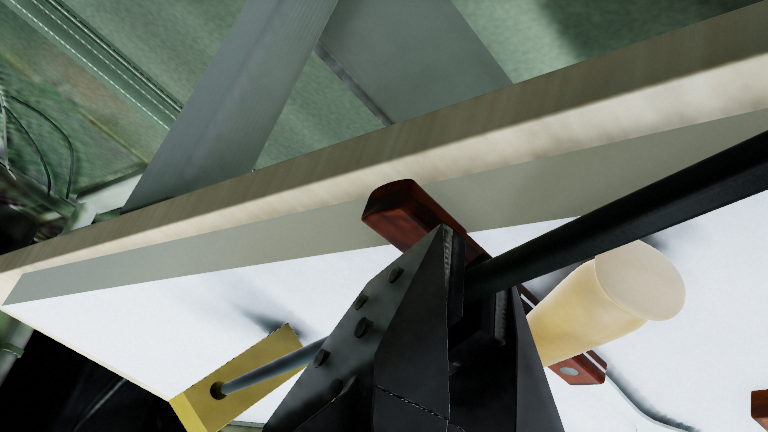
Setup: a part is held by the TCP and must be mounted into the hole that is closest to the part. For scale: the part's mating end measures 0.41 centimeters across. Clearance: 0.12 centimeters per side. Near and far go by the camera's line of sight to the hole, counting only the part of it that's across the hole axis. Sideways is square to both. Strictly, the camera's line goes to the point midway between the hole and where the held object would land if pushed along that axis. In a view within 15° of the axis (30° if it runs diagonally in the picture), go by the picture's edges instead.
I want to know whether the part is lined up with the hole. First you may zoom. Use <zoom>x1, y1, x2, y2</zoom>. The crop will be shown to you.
<zoom>170, 332, 270, 432</zoom>
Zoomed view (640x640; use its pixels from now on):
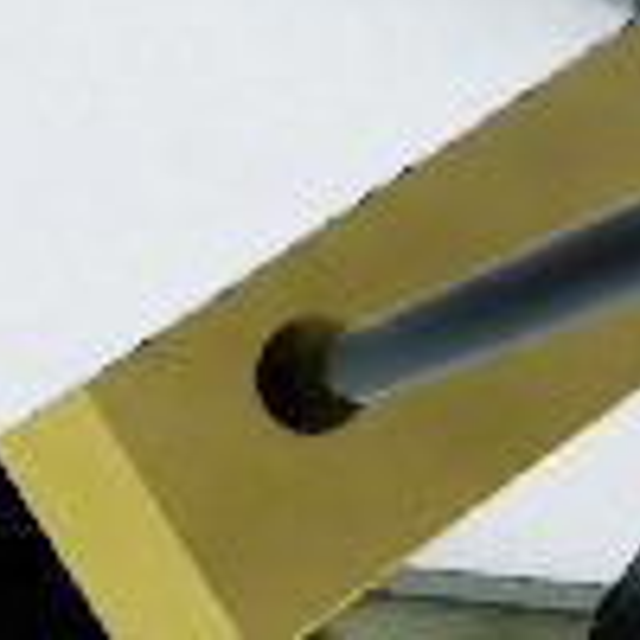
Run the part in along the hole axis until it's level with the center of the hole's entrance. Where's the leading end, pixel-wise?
[284, 404]
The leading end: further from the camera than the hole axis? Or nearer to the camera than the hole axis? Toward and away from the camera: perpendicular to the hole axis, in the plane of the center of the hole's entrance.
nearer
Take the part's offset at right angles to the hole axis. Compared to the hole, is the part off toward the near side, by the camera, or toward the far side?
Toward the near side, 2.2 mm.
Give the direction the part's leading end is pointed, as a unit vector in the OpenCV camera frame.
[-0.53, 0.34, 0.78]
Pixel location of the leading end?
[354, 367]
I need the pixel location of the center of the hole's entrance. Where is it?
[313, 374]
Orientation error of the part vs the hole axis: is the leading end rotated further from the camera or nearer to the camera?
nearer
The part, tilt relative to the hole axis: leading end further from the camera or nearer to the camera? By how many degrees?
nearer, 4 degrees
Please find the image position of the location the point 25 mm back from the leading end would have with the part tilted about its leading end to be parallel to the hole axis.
[499, 291]
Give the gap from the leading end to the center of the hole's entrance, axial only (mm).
13.9 mm
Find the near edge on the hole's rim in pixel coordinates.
[261, 402]
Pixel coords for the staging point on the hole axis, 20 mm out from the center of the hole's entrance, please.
[418, 319]
